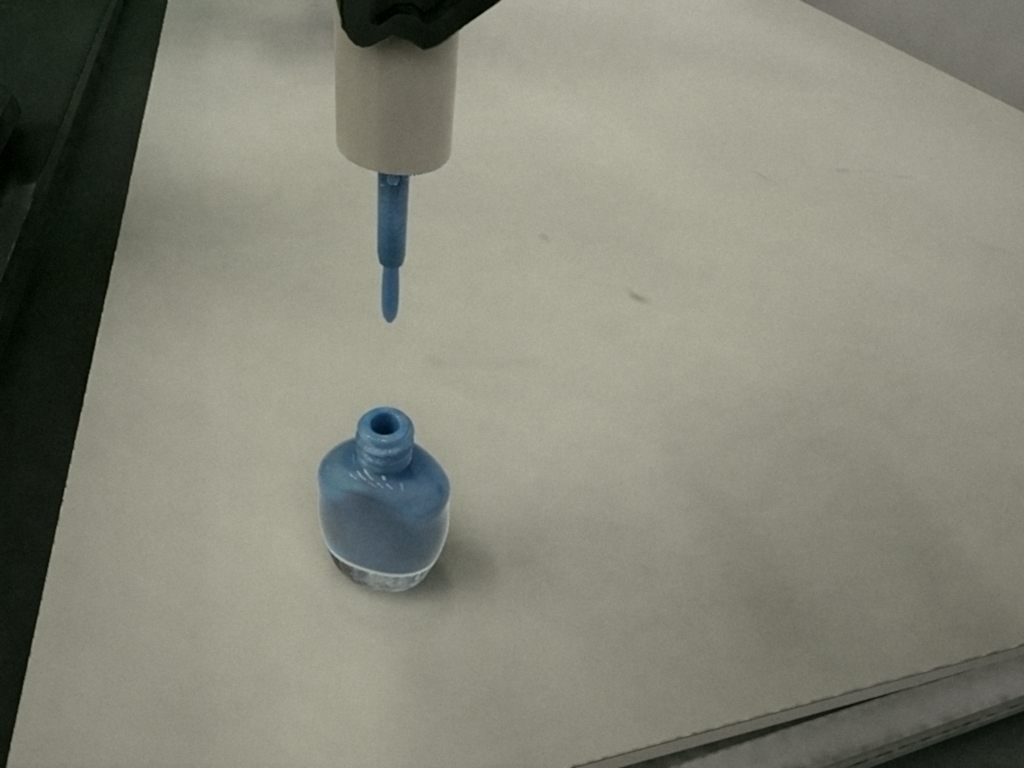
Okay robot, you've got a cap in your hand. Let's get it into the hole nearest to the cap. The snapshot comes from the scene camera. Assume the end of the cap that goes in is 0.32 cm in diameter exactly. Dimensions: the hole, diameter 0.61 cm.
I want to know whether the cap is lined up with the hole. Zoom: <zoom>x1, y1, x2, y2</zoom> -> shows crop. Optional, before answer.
<zoom>180, 140, 560, 520</zoom>
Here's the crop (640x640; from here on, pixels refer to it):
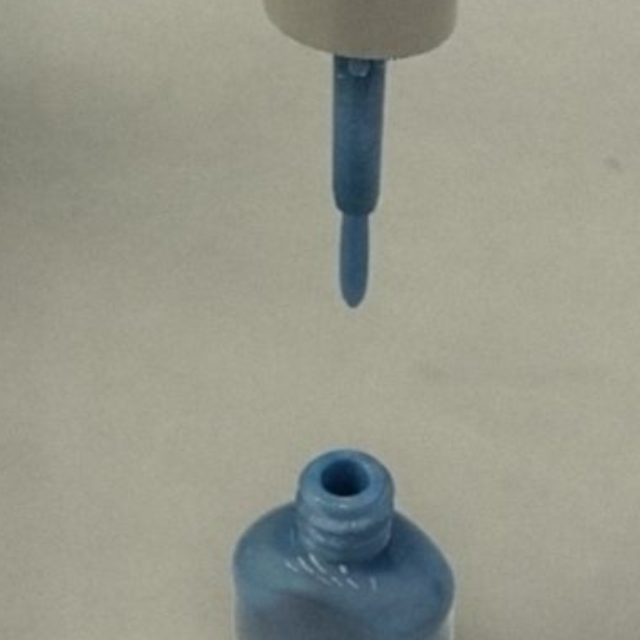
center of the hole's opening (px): (345, 477)
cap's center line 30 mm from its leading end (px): (360, 54)
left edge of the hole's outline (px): (320, 477)
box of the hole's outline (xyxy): [321, 460, 370, 495]
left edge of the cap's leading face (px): (340, 303)
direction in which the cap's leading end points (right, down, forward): [-0.15, 0.68, 0.72]
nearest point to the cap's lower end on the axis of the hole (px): (347, 293)
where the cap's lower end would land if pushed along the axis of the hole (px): (350, 487)

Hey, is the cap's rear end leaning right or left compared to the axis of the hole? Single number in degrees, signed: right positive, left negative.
0

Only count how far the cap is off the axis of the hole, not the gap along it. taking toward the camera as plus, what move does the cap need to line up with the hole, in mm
-1.8 mm

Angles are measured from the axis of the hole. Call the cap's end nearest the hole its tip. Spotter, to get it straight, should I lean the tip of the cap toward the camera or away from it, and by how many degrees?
Toward the camera, 4°

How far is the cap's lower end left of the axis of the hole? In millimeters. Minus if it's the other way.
-0.6
